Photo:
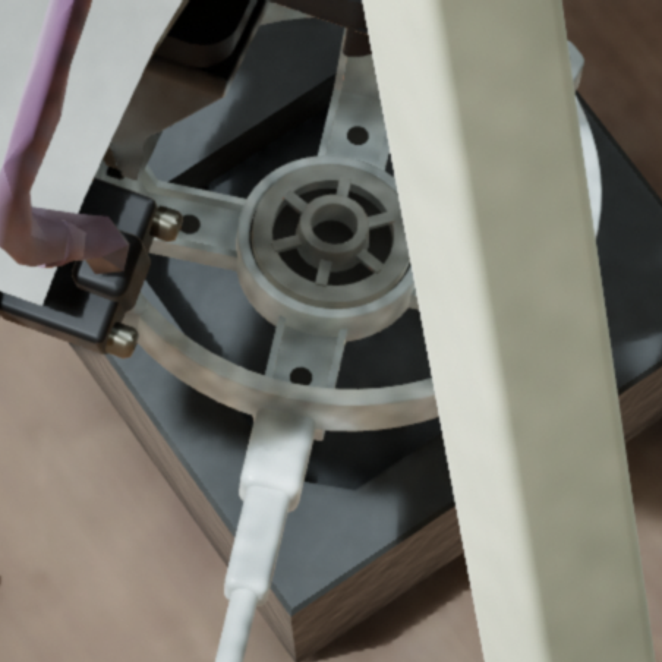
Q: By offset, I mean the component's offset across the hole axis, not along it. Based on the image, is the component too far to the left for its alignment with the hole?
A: Yes
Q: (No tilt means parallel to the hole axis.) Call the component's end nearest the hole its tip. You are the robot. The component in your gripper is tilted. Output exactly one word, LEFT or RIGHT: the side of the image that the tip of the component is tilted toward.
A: LEFT
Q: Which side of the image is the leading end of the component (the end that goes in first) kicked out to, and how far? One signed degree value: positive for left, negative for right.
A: 6.0°
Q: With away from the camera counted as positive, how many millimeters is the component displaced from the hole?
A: -8 mm
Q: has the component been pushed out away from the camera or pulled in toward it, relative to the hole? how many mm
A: pulled in toward the camera, 8 mm
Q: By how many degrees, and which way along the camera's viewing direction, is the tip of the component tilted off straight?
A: 10.3° toward the camera
